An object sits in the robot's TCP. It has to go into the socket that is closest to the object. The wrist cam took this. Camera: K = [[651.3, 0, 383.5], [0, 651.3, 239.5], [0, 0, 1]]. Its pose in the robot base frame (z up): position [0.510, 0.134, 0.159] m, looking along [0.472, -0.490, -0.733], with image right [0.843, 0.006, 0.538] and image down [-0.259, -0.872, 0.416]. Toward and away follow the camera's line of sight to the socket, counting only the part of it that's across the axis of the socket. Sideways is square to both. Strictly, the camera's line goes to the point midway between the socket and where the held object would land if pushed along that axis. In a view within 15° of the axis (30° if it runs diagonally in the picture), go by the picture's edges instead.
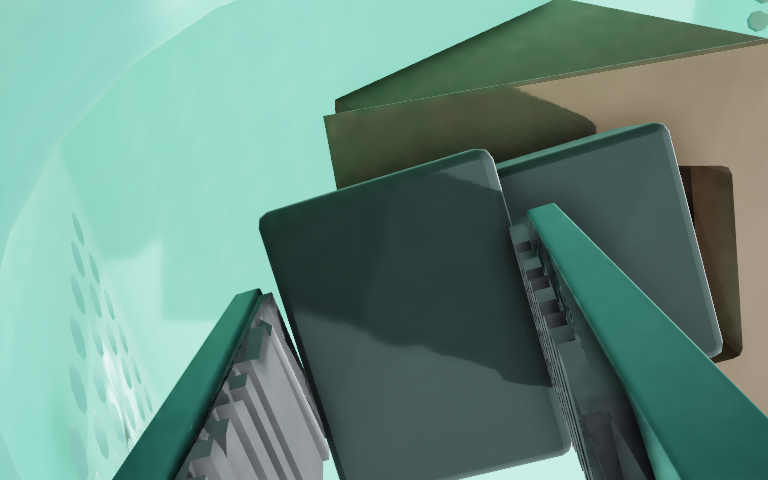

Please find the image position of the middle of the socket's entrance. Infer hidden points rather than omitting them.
(571, 285)
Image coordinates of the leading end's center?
(490, 265)
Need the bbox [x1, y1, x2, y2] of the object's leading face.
[315, 131, 669, 409]
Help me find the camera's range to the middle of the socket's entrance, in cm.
13.8 cm
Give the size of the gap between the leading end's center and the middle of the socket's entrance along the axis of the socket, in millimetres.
5 mm
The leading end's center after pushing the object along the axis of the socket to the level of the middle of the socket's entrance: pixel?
(489, 260)
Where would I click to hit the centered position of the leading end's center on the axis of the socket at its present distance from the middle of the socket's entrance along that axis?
(575, 292)
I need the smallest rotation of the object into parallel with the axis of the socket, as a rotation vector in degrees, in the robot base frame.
[4, 0, 3]
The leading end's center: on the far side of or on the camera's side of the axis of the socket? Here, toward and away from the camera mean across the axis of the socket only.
camera's side
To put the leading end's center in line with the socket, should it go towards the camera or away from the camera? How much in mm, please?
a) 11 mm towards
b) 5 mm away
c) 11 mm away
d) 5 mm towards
c
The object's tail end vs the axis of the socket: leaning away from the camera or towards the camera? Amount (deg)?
towards, 5°
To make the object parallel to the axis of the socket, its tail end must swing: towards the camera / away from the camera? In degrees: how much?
away, 5°
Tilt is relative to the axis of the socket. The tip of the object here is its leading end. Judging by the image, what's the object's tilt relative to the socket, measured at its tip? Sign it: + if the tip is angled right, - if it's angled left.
-2°
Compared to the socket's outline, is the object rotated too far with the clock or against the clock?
against
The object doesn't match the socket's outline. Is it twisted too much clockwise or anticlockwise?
anticlockwise
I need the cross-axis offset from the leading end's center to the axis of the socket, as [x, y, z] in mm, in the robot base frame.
[12.4, -4.1, 11.5]
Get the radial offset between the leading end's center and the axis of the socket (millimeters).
17 mm
